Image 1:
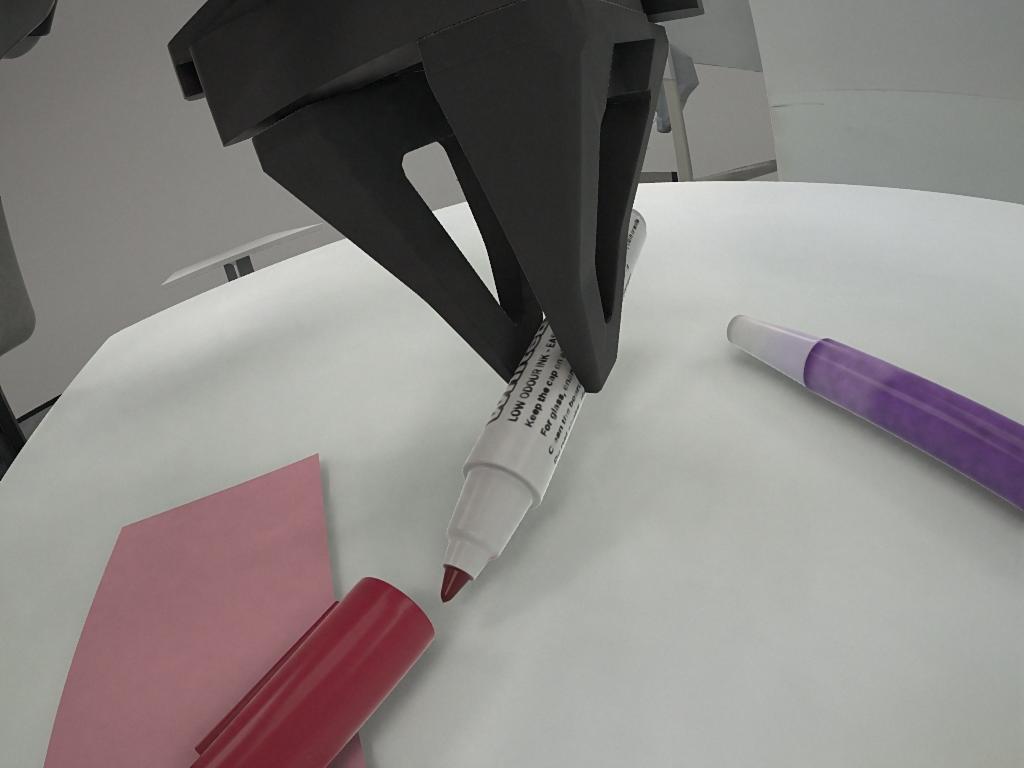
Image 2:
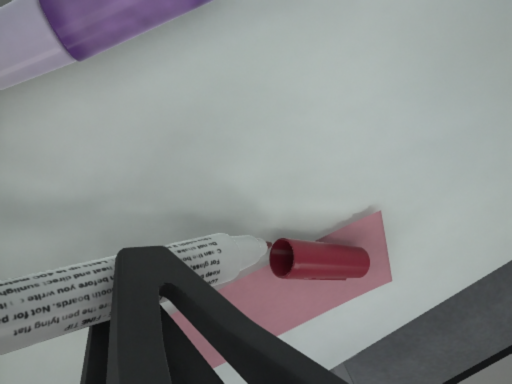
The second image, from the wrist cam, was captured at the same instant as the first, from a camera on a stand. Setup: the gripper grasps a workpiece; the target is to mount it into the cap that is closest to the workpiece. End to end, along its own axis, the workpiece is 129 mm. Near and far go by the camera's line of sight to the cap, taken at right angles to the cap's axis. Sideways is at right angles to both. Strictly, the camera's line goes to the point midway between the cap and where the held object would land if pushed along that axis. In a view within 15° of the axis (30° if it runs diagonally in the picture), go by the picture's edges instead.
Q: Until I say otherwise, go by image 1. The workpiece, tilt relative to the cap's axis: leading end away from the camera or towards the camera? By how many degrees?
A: Away, 13.0 degrees
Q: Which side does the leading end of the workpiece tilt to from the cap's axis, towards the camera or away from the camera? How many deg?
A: Away, 13.0 degrees
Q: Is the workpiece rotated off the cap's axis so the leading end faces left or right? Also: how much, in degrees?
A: Right, 11.0 degrees
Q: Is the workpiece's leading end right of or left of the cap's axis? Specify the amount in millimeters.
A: Right, 5.3 mm
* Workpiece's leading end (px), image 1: [442, 603]
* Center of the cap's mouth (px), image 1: [396, 609]
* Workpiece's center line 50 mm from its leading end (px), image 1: [545, 394]
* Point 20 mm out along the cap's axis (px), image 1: [460, 533]
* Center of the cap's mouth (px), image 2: [281, 258]
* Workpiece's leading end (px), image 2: [272, 243]
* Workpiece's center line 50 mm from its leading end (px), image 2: [165, 272]
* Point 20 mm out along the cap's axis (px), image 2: [238, 255]
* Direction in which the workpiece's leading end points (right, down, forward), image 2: [0.67, -0.10, 0.74]
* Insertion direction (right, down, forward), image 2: [0.80, 0.12, 0.59]
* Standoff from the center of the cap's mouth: 6.1 mm
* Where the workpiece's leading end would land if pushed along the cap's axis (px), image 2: [284, 244]
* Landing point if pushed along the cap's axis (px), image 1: [422, 628]
